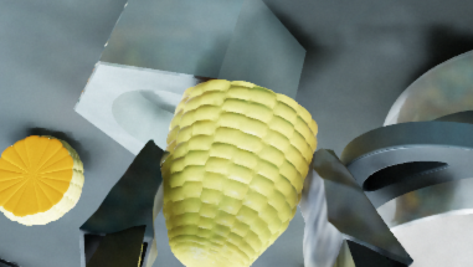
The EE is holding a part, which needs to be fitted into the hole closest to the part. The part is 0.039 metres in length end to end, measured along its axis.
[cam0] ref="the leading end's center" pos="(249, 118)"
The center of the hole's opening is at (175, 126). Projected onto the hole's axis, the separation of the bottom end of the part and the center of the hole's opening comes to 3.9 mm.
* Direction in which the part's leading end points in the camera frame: [0.19, -0.75, 0.64]
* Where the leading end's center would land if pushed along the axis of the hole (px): (252, 105)
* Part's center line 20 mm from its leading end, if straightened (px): (228, 190)

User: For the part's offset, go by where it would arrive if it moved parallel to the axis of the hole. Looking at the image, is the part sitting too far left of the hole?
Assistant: No

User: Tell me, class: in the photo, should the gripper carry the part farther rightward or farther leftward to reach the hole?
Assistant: It should carry it farther leftward.

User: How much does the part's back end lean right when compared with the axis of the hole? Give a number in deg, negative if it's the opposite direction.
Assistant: 0

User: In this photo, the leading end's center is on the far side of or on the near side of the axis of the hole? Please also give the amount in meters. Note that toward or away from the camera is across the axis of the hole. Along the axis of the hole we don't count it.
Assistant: Near side, 0.0249 m

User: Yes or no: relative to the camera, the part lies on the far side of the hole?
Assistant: No
